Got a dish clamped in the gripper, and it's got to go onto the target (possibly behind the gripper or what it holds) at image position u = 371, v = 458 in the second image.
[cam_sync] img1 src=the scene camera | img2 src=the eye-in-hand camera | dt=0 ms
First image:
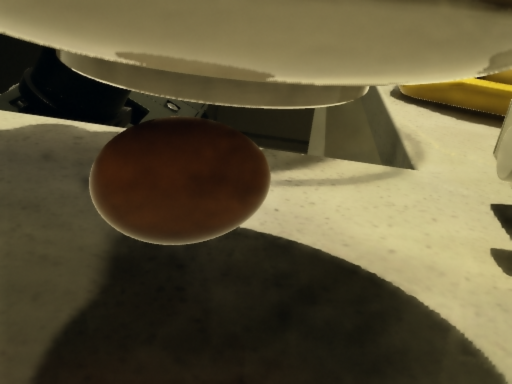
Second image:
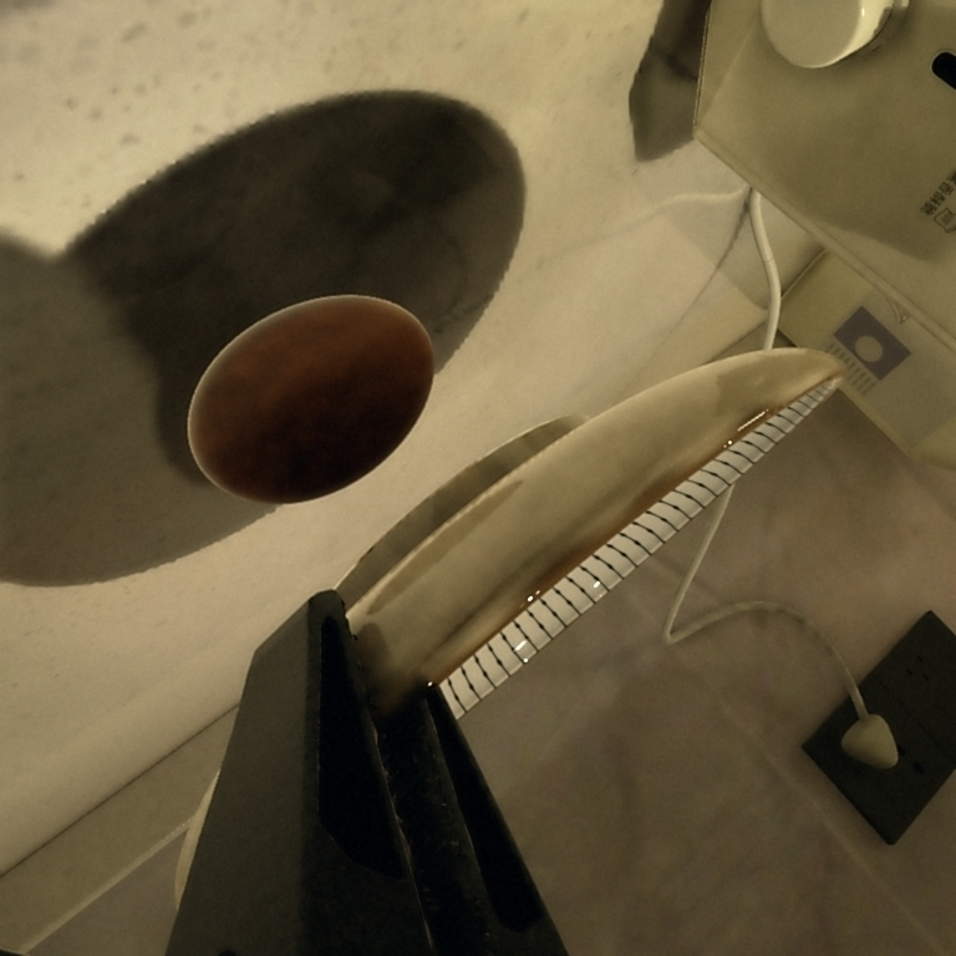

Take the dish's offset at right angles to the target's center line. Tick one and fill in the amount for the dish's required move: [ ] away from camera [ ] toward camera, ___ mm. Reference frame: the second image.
Toward camera, 17 mm

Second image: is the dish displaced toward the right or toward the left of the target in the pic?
toward the right

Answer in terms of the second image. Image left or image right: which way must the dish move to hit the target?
Image left
